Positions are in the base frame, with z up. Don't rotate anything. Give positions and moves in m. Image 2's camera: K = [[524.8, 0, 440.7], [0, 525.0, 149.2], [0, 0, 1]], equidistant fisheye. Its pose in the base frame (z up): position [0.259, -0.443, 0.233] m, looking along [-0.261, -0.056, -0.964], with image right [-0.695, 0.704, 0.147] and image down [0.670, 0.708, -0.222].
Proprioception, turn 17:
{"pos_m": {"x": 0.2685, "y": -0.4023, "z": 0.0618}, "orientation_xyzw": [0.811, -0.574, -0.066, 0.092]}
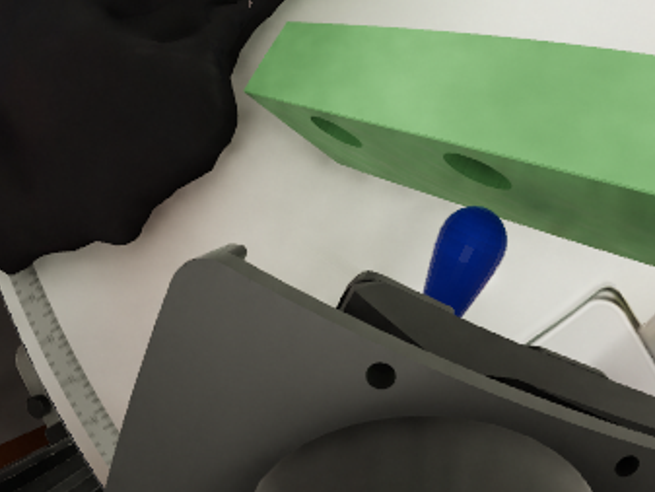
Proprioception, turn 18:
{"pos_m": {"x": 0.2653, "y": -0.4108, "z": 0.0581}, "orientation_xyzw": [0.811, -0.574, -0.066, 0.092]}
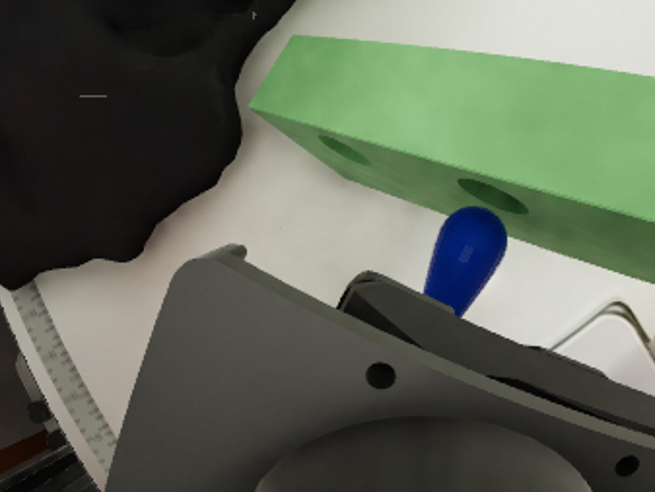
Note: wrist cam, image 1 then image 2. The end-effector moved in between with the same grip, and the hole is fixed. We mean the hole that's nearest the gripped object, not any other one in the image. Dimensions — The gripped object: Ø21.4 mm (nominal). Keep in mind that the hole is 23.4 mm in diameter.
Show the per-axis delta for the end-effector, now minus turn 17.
{"x": -0.0032, "y": -0.0085, "z": -0.0037}
